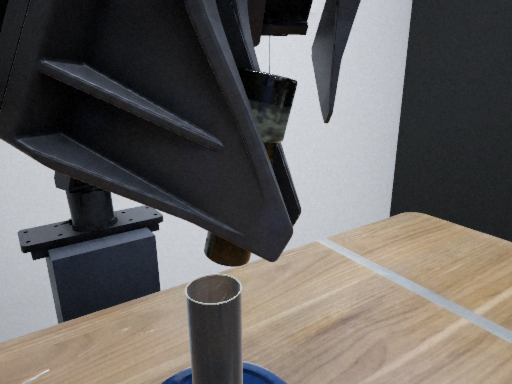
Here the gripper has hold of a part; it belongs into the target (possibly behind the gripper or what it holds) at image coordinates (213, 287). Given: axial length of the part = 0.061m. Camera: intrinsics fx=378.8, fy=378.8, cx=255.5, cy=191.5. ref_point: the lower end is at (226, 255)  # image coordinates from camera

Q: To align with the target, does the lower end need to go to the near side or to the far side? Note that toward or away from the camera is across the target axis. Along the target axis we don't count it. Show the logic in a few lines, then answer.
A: Lower end at (226, 255), target at (213, 287)
Gap along the axis ≈ 9.5 mm
Pushed straight in, it lands at (227, 279)
Its miss has a component of 6.8 px to the far side
Scale that way ≈ 1.55 px/mm
Offset = 6.8 / 1.55 = 4.4 mm
=> Near side
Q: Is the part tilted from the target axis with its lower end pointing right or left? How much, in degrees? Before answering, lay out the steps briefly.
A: Lower end at (226, 255)
50 mm back along its center line: (259, 108)
If it were straight, that would be at (221, 104)
The difference has a component of 37.4 px right
At about 3.32 px/mm, that's 37.4 / 3.32 = 11.3 mm
Its upper end leans asin(11.3 / 50) = 13° that way, so its lower end points left
=> Left, 13 degrees
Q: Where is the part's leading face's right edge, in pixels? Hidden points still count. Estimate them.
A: (249, 258)
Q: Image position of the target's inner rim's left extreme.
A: (186, 289)
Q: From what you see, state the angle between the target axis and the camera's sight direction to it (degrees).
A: 59 degrees
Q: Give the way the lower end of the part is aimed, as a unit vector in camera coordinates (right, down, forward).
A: [-0.22, 0.93, 0.29]
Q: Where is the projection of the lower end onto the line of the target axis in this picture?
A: (212, 262)
